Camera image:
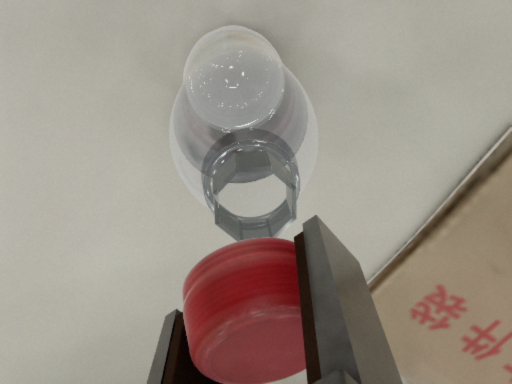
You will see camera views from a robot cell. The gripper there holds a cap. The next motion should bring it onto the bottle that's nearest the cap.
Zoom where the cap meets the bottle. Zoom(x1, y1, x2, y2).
zoom(130, 114, 400, 384)
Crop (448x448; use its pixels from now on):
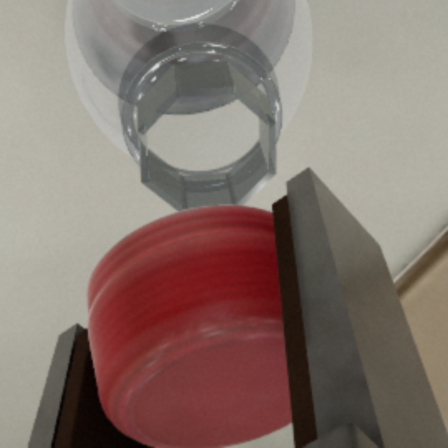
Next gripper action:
Tilt the cap's tail end 5.1° left and 21.6° closer to the camera, pivoting on its leading end. Move the cap 3.9 mm right. Then push it straight on.
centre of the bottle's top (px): x=207, y=152
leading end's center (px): x=200, y=280
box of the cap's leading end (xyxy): [86, 202, 310, 345]
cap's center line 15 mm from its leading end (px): x=223, y=375
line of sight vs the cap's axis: 54.5°
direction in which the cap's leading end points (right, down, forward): [-0.20, -0.68, 0.70]
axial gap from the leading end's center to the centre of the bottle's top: 41.3 mm
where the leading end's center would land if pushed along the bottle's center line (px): x=186, y=156
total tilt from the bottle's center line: 22.2°
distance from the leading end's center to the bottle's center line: 3.9 mm
